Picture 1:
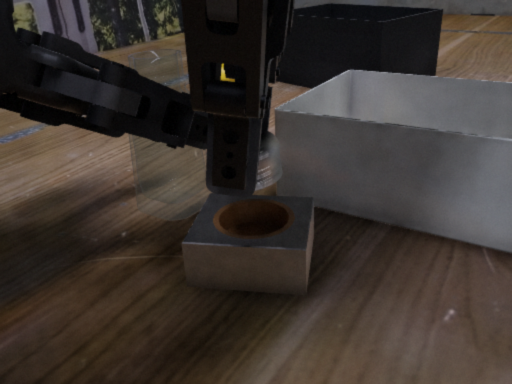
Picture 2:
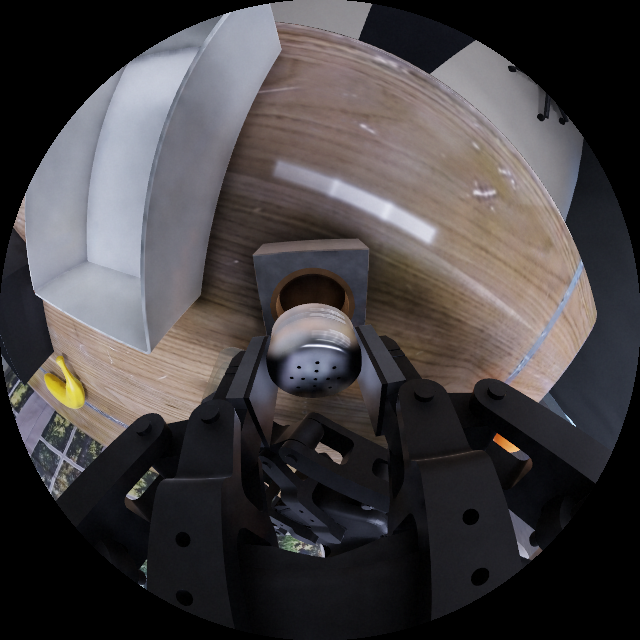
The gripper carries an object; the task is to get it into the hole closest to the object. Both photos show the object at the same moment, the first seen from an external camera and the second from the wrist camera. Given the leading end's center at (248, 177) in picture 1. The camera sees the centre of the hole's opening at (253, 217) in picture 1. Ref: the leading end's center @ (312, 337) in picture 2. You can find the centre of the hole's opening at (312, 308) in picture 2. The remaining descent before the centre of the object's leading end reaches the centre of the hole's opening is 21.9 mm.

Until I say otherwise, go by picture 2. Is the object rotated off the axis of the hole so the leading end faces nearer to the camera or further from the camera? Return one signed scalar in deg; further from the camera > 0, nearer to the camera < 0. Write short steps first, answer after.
Leading end at (312, 337)
20 mm back along its center line: (315, 377)
If it were straight, that would be at (314, 372)
The difference has a component of 5.1 px further from the camera
At about 2.08 px/mm, that's 5.1 / 2.08 = 2.5 mm
Its tail end leans asin(2.5 / 20) = 7° that way, so its leading end points nearer to the camera
Final answer: -7

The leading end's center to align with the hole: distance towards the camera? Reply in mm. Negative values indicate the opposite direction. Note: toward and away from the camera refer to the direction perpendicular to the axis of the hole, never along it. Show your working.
Picture 2: leading end at (312, 337), hole at (312, 308)
Picture 1: leading end at (248, 177), hole at (253, 217)
Let g be the gap along the axis, d the offset away from picture 2's camera, and s the offset to the right in picture 2
s ≈ -0.2 mm
In picture 2 it looks 11.8 mm out along the axis: 0.47 g + 0.88 d = 11.8
In picture 1 it looks 19.4 mm out along the axis: 0.87 g + 0.11 d - 0.47 s = 19.4
Solving: g = 22.0 mm, d = 1.7 mm
Final answer: 1.7
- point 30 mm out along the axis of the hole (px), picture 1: (250, 162)
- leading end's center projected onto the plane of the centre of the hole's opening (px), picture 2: (312, 311)
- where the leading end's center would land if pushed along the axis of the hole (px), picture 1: (250, 216)

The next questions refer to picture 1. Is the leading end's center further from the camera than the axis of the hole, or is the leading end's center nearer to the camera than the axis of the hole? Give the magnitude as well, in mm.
0.6 mm further

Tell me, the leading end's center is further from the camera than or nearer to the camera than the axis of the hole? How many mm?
0.6 mm further
